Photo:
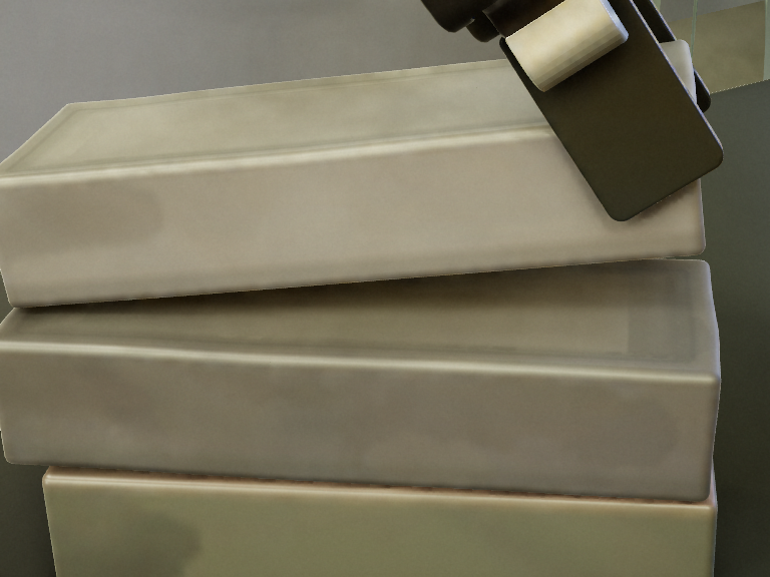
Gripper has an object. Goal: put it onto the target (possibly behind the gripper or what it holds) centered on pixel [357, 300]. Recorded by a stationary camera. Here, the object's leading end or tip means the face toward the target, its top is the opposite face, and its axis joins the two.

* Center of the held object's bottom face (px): (363, 235)
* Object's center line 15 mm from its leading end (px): (351, 162)
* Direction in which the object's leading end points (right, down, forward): [0.15, 0.91, 0.39]
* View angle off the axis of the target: 64.2°
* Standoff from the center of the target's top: 7.5 mm
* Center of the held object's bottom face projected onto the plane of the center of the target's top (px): (365, 271)
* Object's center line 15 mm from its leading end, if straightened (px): (360, 162)

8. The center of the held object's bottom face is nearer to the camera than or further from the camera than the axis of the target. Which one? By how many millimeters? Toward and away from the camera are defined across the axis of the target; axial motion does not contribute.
12.8 mm further

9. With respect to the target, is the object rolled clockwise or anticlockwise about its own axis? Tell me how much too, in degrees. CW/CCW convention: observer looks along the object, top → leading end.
0.8° anticlockwise

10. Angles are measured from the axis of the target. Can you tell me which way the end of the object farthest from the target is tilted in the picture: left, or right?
Left

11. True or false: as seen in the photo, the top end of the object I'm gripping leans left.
True

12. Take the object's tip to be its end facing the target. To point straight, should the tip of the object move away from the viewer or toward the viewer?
away

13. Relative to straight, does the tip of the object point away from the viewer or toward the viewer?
toward

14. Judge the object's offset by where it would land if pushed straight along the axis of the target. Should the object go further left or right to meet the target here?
left
